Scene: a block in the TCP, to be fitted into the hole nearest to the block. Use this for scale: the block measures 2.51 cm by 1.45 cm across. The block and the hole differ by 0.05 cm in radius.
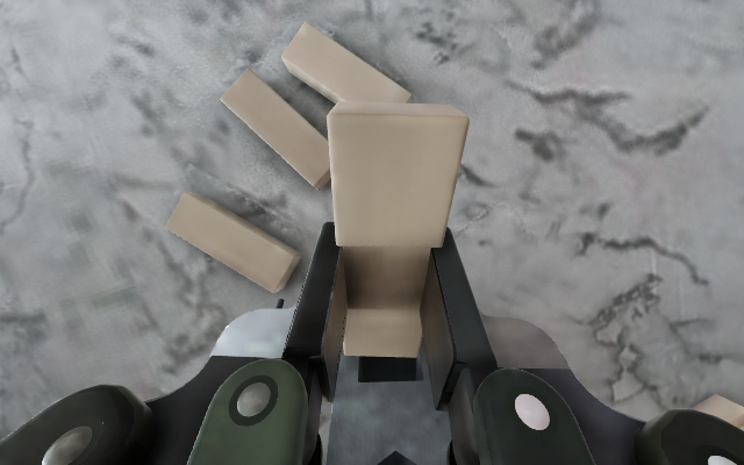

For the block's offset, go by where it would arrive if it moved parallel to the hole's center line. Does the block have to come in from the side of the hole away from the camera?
No
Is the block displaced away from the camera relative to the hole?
No
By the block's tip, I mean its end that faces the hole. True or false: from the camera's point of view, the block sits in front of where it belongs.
True
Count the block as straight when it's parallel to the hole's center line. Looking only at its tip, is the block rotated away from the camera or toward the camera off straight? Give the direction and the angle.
Away from the camera, 4°
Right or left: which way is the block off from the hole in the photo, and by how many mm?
Left, 3.1 mm
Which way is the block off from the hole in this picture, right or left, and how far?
Left, 3.1 mm
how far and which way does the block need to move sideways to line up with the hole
3.1 mm right
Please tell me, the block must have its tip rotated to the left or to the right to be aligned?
To the right.
